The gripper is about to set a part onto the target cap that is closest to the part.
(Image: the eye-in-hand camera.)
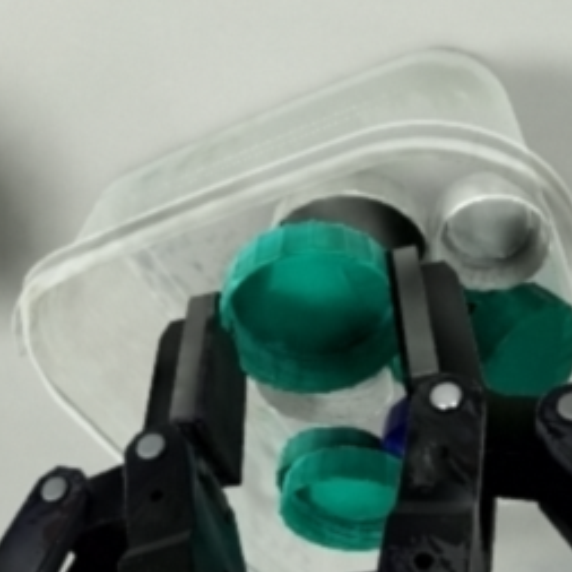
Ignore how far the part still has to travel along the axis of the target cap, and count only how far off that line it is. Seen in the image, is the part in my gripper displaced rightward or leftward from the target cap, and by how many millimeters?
Leftward, 7 mm
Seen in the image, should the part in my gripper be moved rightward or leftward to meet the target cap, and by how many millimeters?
Rightward, 7 mm
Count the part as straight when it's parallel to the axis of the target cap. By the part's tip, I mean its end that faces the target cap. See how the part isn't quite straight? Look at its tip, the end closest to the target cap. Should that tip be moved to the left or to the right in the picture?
Right
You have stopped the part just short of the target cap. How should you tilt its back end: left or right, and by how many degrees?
Left, 6°
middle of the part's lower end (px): (313, 292)
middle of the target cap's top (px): (349, 264)
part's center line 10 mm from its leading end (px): (313, 322)
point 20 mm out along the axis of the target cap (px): (343, 323)
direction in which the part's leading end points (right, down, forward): [-0.01, -0.63, 0.77]
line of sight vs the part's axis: 40°
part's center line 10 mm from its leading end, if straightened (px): (308, 323)
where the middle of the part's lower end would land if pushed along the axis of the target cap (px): (317, 262)
